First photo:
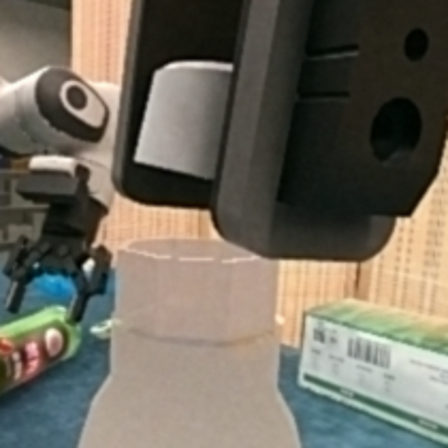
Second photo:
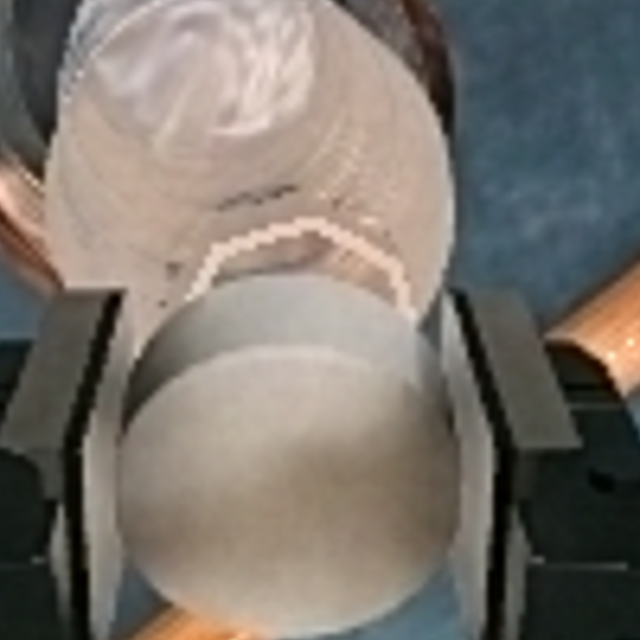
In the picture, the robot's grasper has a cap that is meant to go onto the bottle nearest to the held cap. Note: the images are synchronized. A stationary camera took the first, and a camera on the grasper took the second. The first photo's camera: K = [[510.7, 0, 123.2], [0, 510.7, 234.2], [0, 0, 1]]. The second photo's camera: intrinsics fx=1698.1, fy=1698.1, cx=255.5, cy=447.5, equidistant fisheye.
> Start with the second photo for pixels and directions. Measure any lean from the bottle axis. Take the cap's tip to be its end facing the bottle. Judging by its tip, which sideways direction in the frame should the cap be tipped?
Left

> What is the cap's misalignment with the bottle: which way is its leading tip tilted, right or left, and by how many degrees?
Right, 8 degrees

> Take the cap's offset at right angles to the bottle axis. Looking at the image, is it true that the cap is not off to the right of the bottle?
Yes

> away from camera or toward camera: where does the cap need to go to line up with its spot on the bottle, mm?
toward camera, 3.9 mm

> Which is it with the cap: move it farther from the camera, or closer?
Move it closer to the camera, 3.9 mm.

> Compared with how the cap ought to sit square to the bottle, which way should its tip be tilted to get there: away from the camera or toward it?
Away from the camera

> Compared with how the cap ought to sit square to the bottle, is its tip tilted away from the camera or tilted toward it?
Toward it
